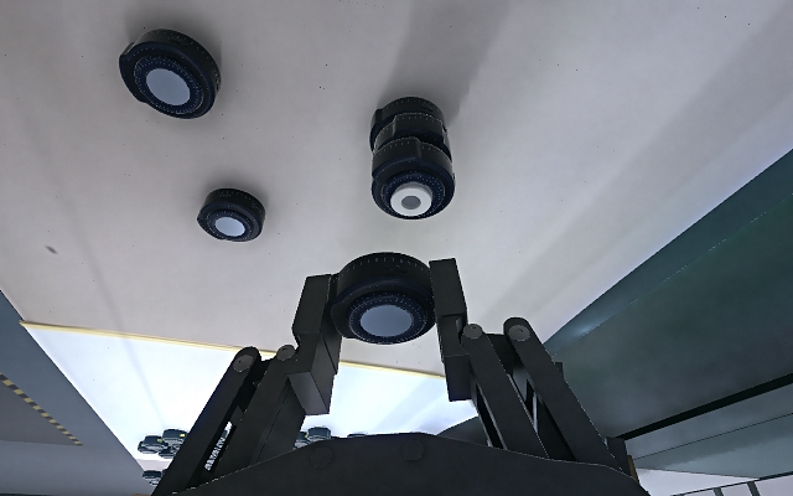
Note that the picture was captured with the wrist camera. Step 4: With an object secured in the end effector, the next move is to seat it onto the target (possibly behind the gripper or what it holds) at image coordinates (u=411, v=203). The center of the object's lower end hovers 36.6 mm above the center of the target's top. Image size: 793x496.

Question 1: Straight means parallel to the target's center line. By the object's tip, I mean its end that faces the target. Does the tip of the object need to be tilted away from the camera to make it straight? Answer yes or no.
no
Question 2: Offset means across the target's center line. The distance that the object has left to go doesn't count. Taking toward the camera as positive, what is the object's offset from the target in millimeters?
2.9 mm
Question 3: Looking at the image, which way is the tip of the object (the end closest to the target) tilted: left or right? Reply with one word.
left
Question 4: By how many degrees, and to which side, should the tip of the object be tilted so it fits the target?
2° to the right
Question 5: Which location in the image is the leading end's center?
(382, 287)
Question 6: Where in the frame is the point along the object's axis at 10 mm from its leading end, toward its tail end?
(382, 315)
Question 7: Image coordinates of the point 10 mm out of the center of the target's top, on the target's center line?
(411, 224)
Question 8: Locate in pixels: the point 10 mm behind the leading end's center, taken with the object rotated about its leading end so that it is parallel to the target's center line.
(381, 318)
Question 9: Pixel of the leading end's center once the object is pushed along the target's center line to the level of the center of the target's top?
(385, 196)
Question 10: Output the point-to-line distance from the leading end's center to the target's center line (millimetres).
9.1 mm
